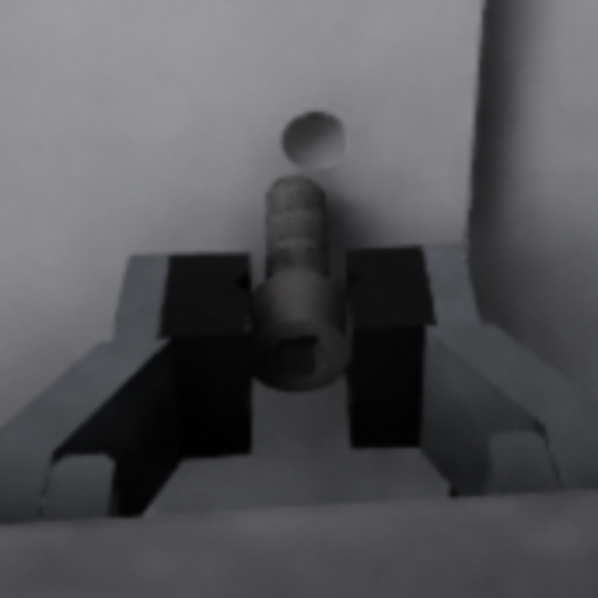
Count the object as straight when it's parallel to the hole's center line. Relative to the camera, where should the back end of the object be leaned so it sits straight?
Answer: Toward the camera
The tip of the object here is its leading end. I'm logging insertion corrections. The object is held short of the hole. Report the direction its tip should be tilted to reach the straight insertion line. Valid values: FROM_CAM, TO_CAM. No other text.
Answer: FROM_CAM
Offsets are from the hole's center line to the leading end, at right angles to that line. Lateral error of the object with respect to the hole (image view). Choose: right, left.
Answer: Left
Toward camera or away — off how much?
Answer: 8 mm away from the camera.
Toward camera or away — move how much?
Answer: 8 mm toward the camera.
